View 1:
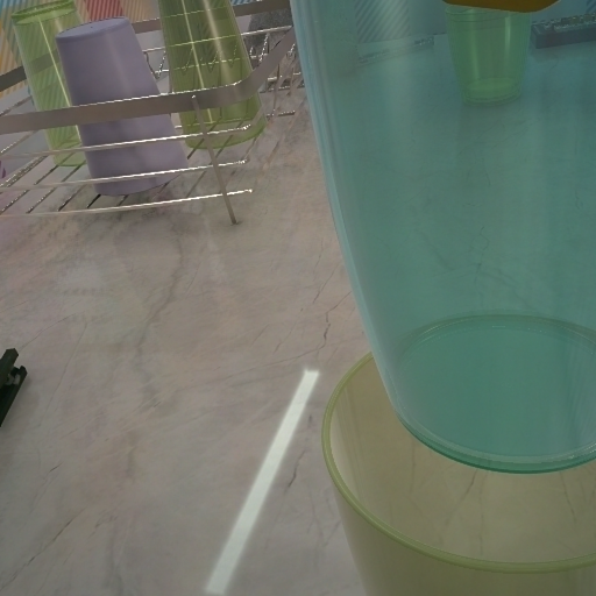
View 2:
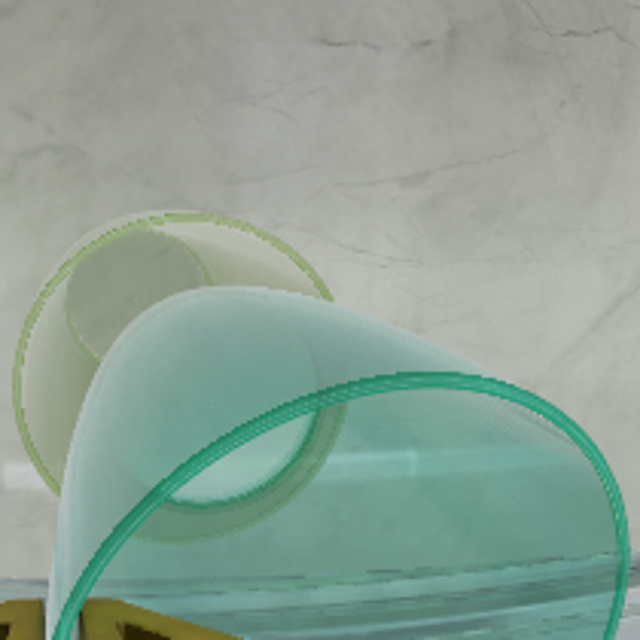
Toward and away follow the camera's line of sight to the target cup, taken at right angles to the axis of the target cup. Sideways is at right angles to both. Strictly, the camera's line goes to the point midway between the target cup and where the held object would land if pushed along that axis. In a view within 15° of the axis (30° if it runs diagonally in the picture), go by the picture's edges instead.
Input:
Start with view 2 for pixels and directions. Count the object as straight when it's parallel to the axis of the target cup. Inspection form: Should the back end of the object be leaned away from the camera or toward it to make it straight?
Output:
The back end should be leaned 3° toward the camera.
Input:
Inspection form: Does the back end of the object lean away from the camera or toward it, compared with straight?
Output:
The back end leans 3° away from the camera.
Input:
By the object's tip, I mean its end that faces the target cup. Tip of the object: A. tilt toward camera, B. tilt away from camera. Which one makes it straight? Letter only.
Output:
B
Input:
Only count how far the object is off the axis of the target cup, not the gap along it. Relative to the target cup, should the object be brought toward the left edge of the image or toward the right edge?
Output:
It should be brought toward the left edge.
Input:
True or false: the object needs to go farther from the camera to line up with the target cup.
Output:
False
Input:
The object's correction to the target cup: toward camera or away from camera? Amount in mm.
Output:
Toward camera, 4 mm.
